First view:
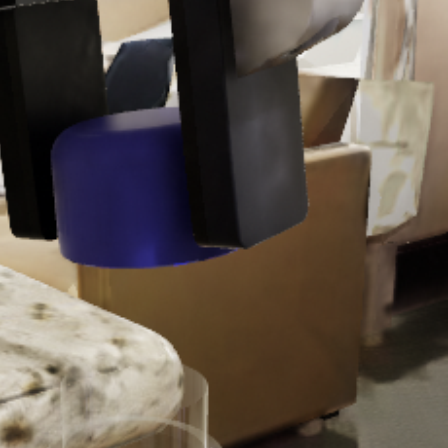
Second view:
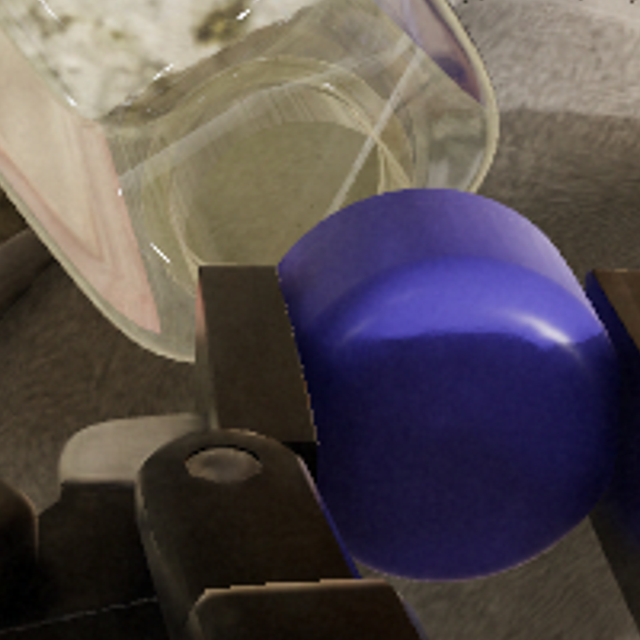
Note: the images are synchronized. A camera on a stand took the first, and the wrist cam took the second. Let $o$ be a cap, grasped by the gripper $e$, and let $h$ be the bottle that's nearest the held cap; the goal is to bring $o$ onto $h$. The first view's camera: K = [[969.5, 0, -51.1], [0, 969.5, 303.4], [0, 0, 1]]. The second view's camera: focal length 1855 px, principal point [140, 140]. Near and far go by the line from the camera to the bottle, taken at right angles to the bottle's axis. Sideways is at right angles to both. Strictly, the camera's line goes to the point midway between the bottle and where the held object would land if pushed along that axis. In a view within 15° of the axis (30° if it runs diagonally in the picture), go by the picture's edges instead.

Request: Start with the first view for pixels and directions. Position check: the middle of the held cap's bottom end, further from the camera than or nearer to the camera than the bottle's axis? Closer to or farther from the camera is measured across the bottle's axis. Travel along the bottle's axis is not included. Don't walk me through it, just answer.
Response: nearer
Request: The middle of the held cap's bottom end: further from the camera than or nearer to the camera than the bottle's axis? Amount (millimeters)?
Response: nearer, 4.3 mm
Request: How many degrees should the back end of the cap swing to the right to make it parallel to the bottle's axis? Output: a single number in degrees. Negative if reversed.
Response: 4
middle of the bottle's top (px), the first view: [132, 383]
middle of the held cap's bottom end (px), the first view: [156, 242]
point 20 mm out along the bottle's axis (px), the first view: [130, 275]
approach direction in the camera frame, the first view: [0.08, 0.95, 0.32]
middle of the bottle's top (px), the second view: [302, 234]
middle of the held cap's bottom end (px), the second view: [416, 342]
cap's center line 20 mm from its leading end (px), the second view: [457, 443]
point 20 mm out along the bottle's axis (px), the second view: [340, 305]
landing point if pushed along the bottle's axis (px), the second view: [356, 242]
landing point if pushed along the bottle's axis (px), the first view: [158, 393]
